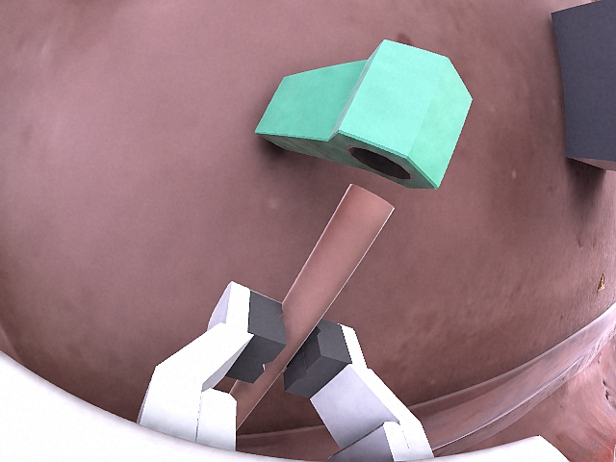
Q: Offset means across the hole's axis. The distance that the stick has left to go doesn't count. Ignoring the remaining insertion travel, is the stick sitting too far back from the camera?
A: No.
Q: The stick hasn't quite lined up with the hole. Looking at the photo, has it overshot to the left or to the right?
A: It has overshot to the right.
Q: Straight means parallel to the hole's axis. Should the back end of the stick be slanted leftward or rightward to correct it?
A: It should be slanted rightward.
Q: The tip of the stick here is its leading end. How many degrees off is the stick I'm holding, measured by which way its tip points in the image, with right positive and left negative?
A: 3.4°
